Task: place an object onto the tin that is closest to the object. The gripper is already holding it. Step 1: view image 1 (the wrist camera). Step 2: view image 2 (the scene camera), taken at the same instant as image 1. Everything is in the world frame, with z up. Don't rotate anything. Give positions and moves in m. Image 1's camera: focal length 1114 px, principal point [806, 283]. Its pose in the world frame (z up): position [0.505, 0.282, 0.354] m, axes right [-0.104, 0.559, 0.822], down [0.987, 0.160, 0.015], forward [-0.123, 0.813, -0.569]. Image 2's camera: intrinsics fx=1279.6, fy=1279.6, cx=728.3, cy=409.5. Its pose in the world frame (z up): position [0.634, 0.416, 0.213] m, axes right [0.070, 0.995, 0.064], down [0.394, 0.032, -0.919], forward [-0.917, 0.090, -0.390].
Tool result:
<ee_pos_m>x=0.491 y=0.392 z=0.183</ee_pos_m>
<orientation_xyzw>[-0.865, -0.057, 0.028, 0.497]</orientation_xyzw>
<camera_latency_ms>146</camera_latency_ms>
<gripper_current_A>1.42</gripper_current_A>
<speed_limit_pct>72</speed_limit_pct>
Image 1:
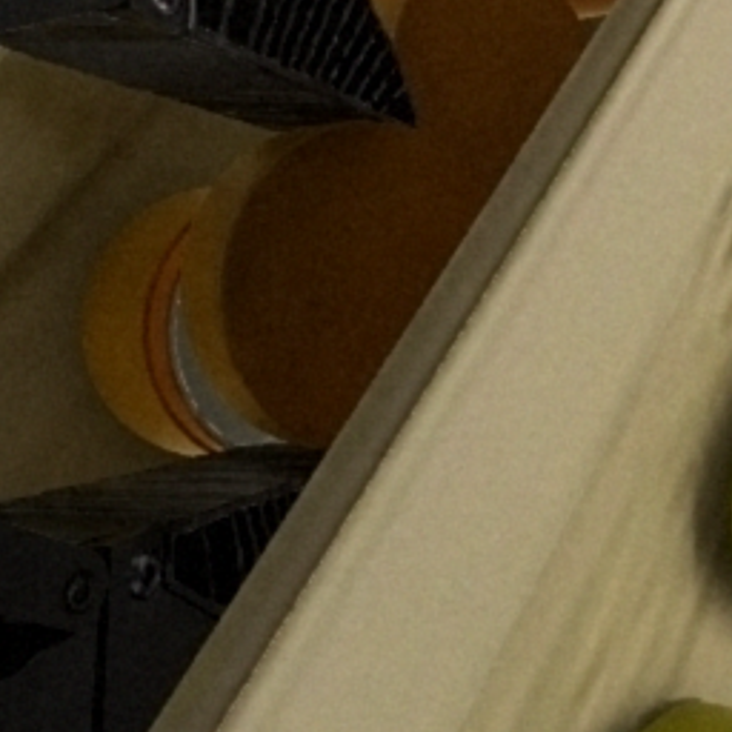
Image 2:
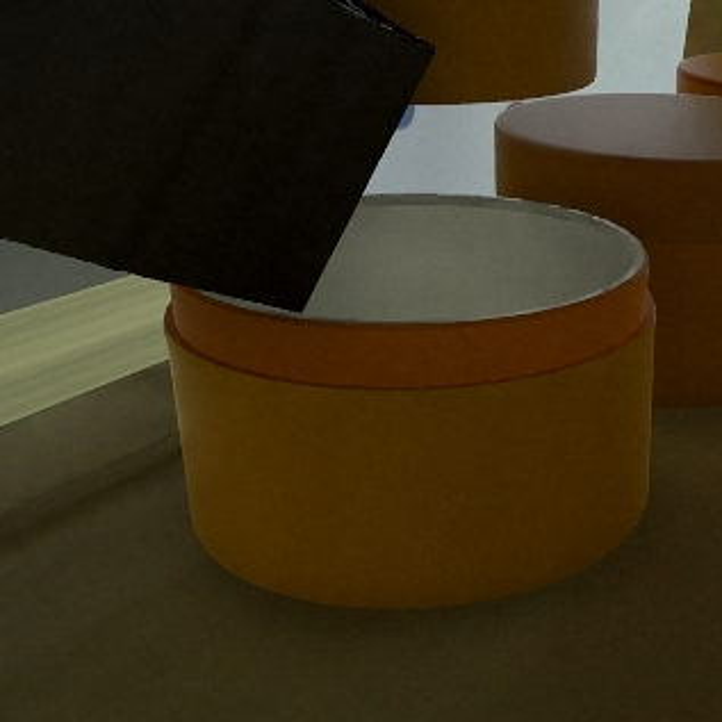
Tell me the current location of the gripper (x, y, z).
x=0.491 y=0.392 z=0.183
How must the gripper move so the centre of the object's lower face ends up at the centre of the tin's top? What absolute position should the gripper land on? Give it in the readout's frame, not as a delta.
x=0.497 y=0.399 z=0.165
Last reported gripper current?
1.42 A
